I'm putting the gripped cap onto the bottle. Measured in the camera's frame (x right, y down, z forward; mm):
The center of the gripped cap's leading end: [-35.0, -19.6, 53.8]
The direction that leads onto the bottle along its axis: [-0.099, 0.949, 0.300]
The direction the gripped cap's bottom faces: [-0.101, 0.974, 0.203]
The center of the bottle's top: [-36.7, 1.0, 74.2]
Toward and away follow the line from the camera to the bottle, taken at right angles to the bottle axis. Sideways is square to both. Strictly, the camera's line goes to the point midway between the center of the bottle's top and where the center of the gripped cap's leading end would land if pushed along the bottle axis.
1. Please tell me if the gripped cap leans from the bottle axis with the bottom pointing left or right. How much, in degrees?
3° left
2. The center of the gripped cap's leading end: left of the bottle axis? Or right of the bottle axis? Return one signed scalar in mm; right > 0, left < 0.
-7.1
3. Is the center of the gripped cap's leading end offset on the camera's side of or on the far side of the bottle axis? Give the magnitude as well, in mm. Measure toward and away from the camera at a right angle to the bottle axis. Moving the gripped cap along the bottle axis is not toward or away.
11.3 mm to the camera's side
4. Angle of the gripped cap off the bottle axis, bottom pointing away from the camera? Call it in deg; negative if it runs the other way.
-5
